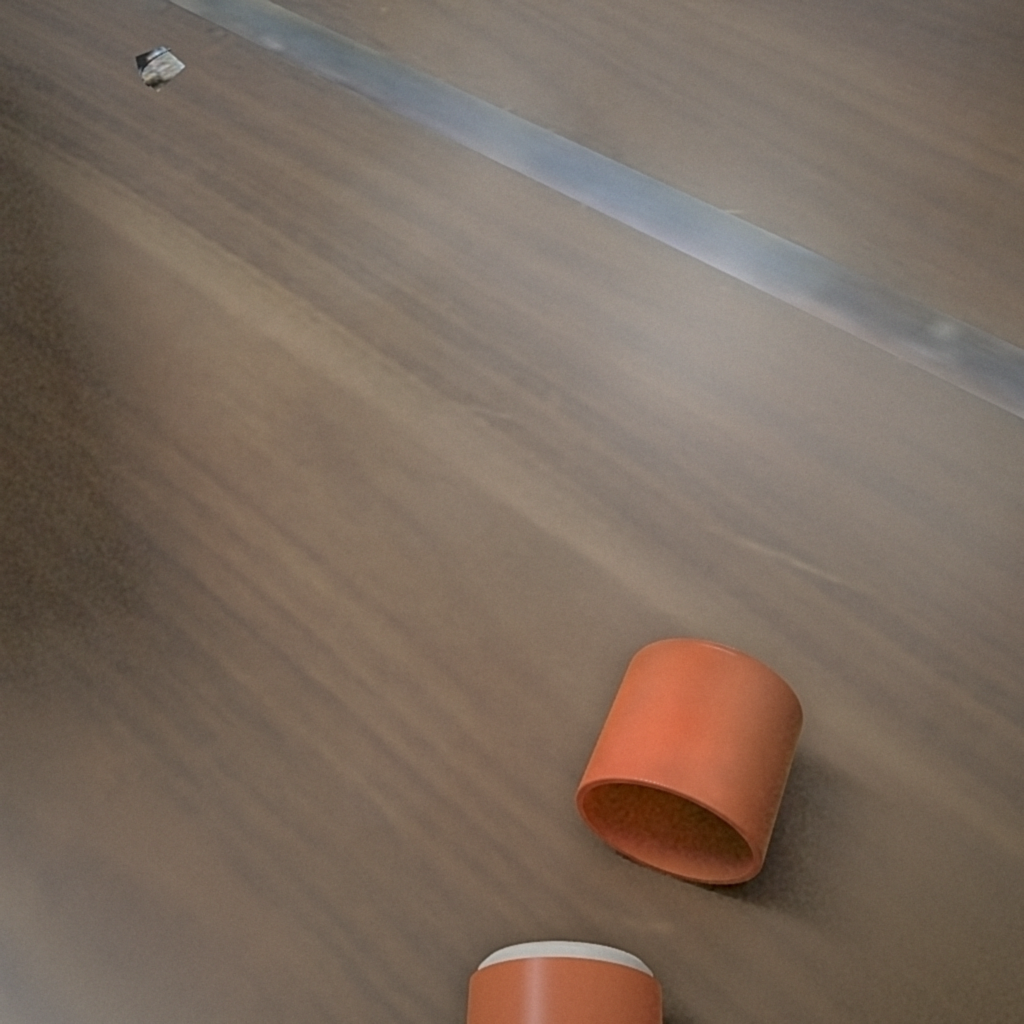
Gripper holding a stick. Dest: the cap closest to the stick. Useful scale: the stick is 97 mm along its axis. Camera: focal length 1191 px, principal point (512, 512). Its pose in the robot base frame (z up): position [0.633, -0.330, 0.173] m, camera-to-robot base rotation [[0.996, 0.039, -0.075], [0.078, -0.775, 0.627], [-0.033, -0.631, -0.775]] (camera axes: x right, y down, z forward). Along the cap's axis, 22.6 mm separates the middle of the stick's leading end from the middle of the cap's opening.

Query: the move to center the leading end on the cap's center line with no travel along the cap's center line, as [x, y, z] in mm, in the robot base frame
[6.2, -2.0, -0.3]
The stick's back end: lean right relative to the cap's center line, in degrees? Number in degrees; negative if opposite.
20
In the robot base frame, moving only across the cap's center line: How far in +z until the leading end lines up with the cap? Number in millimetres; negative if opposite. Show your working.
Move right ≈ 6.5 mm, along [0.95, -0.31, -0.09]
Move away from the camera ≈ -0.3 mm, along [-0.09, 0.03, -1.00]
z: 6.5 × -0.09 + -0.3 × -1.0 = -0.3 mm
=> -0.3
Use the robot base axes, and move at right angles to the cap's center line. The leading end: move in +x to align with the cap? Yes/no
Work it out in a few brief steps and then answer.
Move right ≈ 6.5 mm, along [0.95, -0.31, -0.09]
Move away from the camera ≈ -0.3 mm, along [-0.09, 0.03, -1.00]
x: 6.5 × 0.95 + -0.3 × -0.09 = 6.2 mm
=> Yes
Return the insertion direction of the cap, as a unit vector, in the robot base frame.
[0.31, 0.95, 0.00]
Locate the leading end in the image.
(565, 967)
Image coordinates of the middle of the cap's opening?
(666, 833)
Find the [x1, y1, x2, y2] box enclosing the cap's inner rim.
[582, 783, 754, 880]
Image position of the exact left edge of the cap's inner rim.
(582, 799)
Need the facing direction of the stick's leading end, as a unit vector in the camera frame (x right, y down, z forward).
[0.05, -0.79, 0.61]
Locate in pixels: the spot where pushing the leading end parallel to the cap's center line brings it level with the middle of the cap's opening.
(622, 816)
